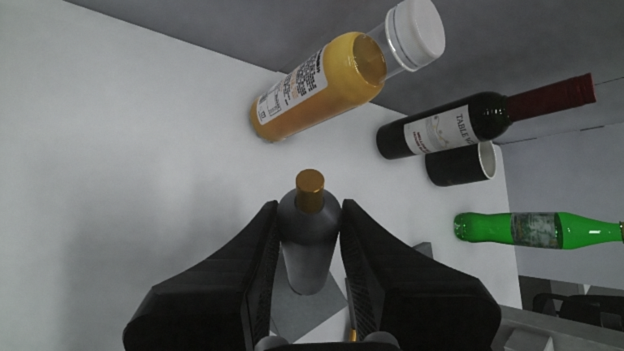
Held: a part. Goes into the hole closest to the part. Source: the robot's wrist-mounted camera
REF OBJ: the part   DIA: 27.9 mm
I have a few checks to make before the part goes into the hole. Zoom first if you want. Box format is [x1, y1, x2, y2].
[230, 210, 360, 340]
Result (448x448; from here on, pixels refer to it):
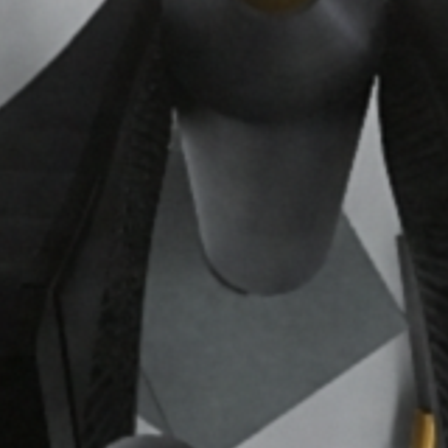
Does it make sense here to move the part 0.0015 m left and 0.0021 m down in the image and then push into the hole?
No. That move goes the wrong way. Tilt the part's back end 9 deg down in the image, pivoting on its leading end. Shift the part 0.0015 m left and 0.0021 m up in the image. Then guide it straight in.
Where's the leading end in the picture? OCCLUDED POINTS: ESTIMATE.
[267, 225]
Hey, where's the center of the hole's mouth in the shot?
[256, 231]
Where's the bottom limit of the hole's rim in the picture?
[255, 295]
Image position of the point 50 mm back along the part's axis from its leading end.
[269, 147]
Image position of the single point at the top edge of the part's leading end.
[268, 160]
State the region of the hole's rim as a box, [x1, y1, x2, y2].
[197, 171, 313, 295]
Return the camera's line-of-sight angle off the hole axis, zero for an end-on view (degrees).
5 deg
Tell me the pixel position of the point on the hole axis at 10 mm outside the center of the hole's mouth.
[257, 227]
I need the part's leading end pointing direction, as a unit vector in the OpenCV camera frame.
[-0.02, 0.58, 0.82]
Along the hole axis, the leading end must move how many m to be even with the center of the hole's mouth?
Hard to tell from nearly end-on: probably 0.0230 to 0.0480 m. A look from the side would help.
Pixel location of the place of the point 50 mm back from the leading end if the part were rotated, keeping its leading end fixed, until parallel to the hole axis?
[280, 194]
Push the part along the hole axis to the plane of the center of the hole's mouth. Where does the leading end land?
[261, 240]
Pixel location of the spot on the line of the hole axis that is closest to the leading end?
[260, 215]
